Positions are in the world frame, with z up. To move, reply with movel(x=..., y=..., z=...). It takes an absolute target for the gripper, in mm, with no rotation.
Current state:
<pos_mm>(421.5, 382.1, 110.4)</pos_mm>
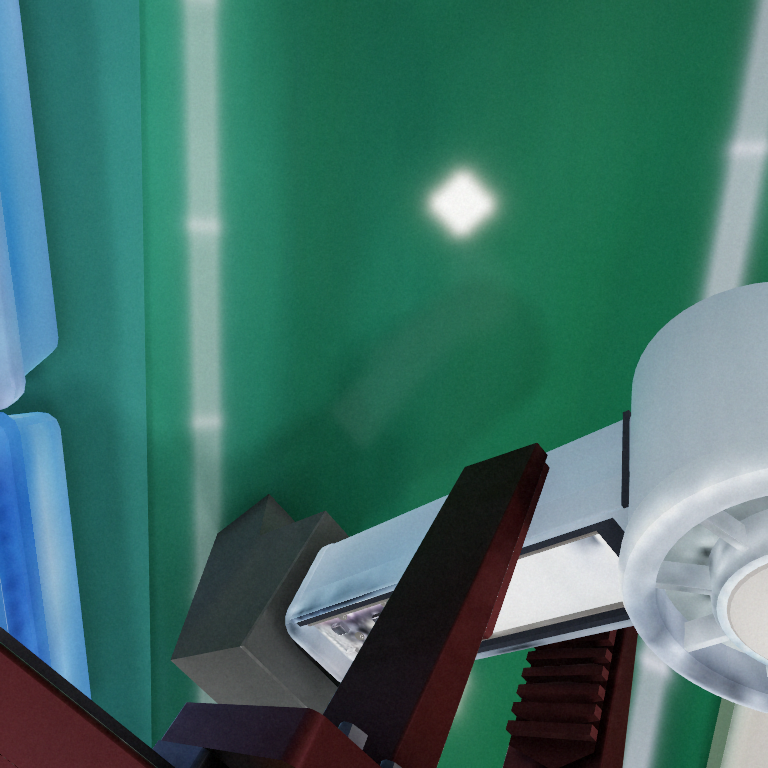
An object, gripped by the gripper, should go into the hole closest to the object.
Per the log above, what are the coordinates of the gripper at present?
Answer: (421.5, 382.1, 110.4)
